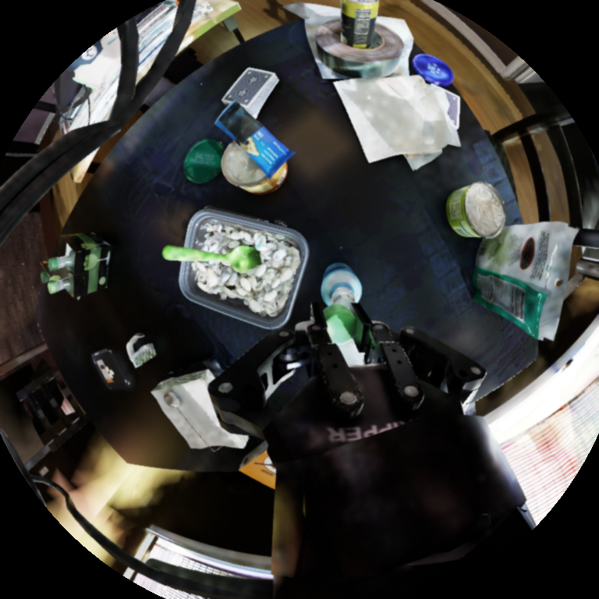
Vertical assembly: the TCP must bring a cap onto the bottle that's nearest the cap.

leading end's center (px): [335, 319]
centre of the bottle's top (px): [344, 307]
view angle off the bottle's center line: 17 deg
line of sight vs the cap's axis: 24 deg
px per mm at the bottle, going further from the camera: 1.1
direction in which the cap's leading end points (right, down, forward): [-0.03, -0.27, 0.96]
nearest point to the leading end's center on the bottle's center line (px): [346, 319]
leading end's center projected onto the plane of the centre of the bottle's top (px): [335, 308]
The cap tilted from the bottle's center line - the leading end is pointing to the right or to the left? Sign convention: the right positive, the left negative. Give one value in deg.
-9
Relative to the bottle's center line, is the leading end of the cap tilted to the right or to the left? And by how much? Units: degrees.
9 deg left
